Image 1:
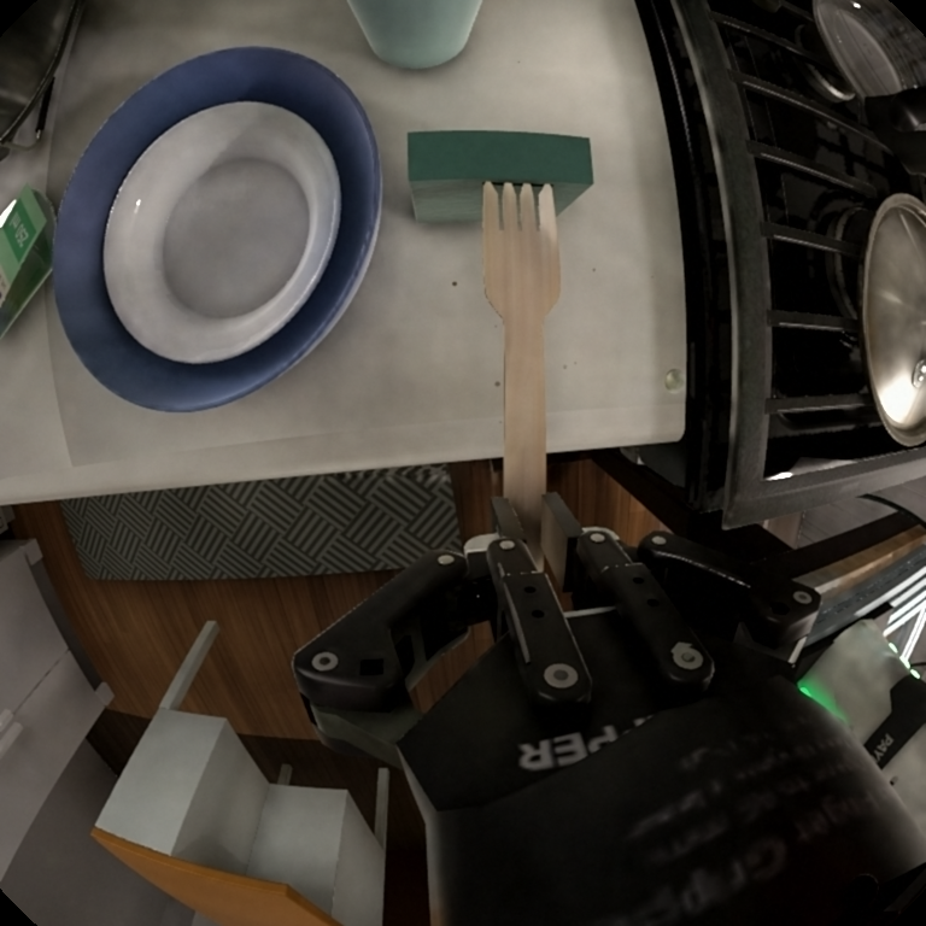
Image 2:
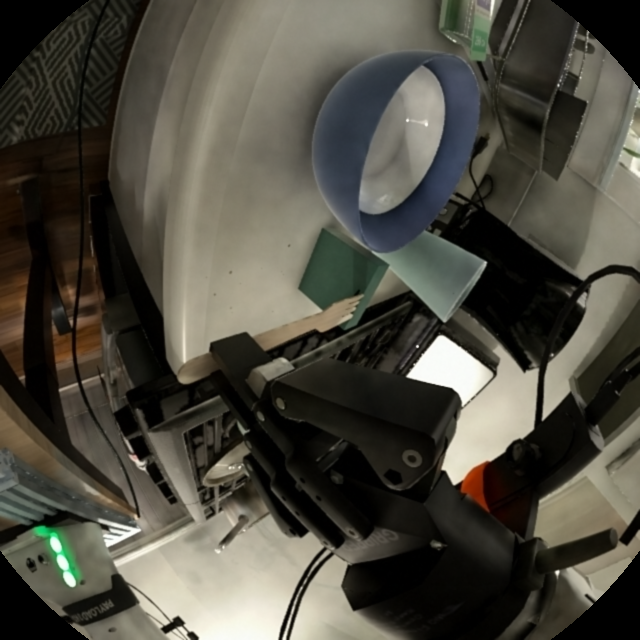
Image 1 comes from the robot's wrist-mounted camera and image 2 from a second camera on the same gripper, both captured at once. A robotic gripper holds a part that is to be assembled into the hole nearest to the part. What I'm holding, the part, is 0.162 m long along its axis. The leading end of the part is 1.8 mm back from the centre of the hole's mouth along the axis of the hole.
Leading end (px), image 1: (517, 183)
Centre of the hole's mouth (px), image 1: (518, 184)
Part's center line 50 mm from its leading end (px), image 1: (523, 310)
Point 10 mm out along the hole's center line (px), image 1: (519, 207)
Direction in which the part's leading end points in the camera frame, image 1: [-0.03, -0.97, -0.25]
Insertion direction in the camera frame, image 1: [-0.04, -0.95, -0.30]
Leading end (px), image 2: (357, 305)
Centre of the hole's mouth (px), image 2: (352, 302)
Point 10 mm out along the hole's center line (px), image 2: (345, 303)
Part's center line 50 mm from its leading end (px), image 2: (322, 319)
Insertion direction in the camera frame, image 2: [0.65, -0.22, 0.73]
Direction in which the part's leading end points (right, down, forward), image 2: [0.61, -0.24, 0.75]
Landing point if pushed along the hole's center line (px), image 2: (358, 305)
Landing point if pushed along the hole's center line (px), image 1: (517, 179)
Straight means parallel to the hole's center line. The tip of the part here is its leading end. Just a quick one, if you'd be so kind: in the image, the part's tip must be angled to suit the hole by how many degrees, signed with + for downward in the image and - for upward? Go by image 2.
+2°
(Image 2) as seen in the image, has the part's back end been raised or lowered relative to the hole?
it's been lowered.
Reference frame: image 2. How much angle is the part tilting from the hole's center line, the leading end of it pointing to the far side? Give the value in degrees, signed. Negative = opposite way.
2
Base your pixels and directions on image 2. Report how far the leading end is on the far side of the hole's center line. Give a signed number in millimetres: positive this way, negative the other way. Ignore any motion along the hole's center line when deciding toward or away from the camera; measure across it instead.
-5.2
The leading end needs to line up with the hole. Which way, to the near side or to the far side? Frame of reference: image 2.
Far side
